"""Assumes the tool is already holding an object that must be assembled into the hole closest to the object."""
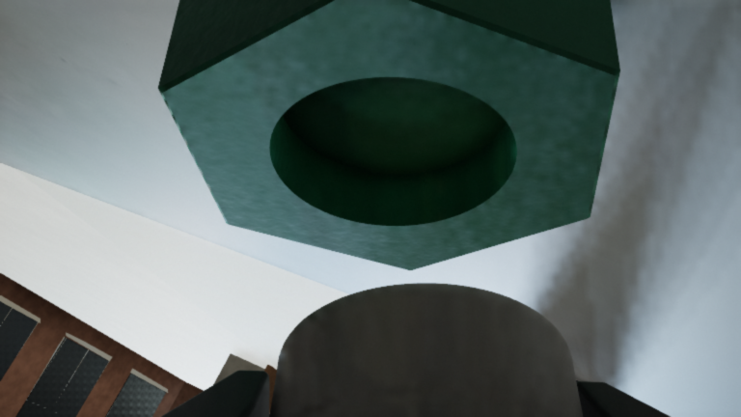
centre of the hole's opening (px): [393, 161]
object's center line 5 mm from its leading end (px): [424, 394]
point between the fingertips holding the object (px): [404, 414]
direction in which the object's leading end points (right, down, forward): [0.04, -0.75, 0.66]
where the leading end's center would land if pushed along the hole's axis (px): [428, 137]

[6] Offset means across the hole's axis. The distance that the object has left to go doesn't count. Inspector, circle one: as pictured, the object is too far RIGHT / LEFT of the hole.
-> Right

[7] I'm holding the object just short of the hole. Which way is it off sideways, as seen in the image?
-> Right.

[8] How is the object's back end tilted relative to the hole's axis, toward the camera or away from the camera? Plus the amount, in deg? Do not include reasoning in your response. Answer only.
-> toward, 9°

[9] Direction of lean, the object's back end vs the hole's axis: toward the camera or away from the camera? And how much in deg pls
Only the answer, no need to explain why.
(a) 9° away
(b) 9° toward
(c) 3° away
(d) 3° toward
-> b

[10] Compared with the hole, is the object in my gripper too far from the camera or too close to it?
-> It's too close to the camera.

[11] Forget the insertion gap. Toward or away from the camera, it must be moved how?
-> Away from the camera

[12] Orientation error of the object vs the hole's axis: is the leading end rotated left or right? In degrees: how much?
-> left, 1°
